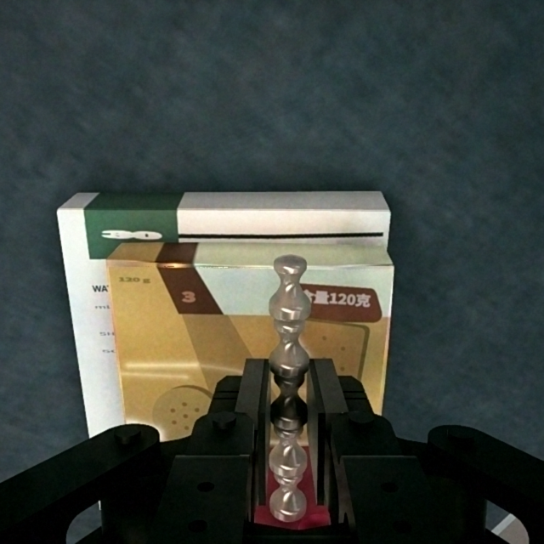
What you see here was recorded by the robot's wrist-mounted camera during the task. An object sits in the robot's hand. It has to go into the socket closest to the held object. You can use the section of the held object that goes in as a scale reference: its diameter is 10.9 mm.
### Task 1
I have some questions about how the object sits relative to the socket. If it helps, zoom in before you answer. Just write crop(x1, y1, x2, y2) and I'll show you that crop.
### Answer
crop(180, 364, 360, 544)
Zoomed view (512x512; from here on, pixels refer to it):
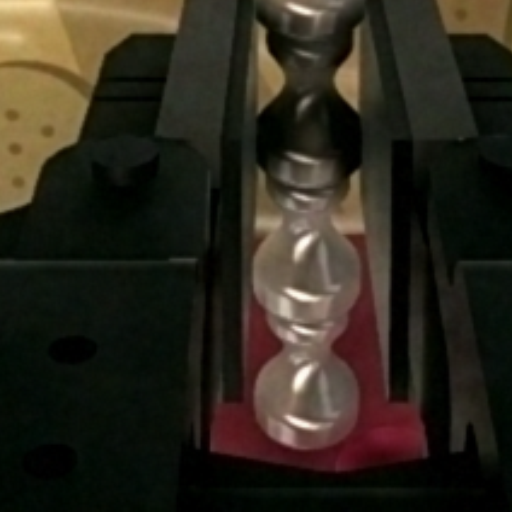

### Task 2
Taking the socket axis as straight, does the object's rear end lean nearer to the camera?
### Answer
No

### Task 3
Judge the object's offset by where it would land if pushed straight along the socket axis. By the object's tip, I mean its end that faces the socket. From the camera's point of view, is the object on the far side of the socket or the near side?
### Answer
The far side

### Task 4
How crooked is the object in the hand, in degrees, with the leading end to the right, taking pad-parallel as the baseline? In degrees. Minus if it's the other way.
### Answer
0
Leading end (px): [306, 415]
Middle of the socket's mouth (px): [395, 473]
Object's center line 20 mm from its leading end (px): [308, 258]
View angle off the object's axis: 47 degrees
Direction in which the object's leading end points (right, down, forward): [0.00, 0.94, 0.35]
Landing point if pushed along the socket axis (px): [306, 437]
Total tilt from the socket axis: 3 degrees
